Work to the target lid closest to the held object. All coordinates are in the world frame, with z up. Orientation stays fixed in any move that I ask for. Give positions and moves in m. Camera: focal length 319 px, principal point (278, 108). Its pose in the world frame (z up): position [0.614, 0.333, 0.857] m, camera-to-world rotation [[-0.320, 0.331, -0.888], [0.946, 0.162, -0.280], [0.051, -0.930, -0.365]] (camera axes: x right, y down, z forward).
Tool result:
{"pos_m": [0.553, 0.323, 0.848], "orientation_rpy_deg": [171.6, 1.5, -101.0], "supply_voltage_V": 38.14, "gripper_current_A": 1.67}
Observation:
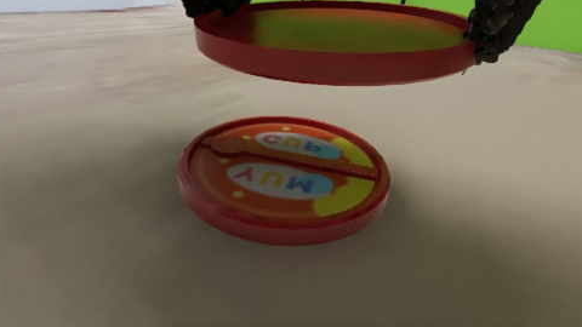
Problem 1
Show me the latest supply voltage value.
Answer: 38.14 V

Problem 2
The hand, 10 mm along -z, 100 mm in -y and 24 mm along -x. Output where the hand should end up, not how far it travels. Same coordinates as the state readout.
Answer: [0.529, 0.223, 0.838]

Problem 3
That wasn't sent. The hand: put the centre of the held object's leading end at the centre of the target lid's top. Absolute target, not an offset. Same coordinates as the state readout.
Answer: [0.549, 0.314, 0.819]
